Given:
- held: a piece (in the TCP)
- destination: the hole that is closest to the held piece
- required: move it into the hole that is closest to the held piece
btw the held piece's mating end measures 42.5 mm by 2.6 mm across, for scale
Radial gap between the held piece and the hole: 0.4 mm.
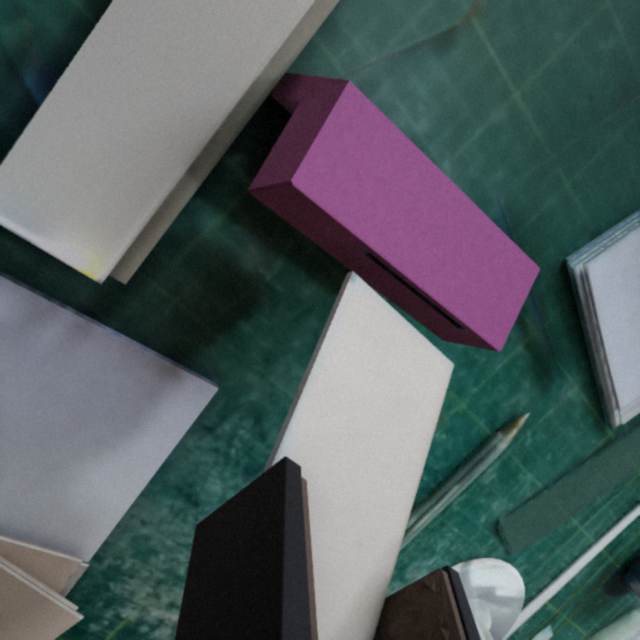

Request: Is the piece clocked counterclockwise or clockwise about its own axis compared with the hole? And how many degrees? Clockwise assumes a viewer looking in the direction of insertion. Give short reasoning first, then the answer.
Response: Across its leading end, its midline runs from [350, 271] to [452, 361]
Matched to the hole, that would run from [353, 270] to [449, 362]
So it's rolled about 3° counterclockwise
=> 3 degrees counterclockwise
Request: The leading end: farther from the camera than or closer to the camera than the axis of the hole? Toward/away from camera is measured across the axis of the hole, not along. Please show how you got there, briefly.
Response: Leading end at [403, 319], hole at [416, 292]
Gap along the axis ≈ 11.6 mm
Pushed straight in, it lands at [422, 282]
Its miss has a component of 11.8 px closer to the camera
Scale that way ≈ 1.04 px/mm
Offset = 11.8 / 1.04 = 11.3 mm
=> Closer
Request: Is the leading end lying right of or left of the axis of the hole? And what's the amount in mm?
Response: 0.2 mm right
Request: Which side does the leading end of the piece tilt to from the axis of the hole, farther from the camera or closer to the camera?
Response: Farther
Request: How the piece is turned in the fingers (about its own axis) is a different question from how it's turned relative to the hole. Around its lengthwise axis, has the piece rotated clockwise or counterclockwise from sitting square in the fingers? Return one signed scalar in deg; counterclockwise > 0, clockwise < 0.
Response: 1
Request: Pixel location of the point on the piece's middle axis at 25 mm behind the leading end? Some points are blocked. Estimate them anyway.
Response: [376, 397]
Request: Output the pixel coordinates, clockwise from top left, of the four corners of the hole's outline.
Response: [363, 252], [370, 253], [464, 329], [457, 327]
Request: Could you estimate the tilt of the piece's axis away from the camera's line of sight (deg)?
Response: 57
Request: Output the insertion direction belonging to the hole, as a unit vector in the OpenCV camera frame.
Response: [0.47, -0.86, 0.17]
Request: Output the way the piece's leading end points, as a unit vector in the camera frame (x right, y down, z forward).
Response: [0.35, -0.79, 0.50]
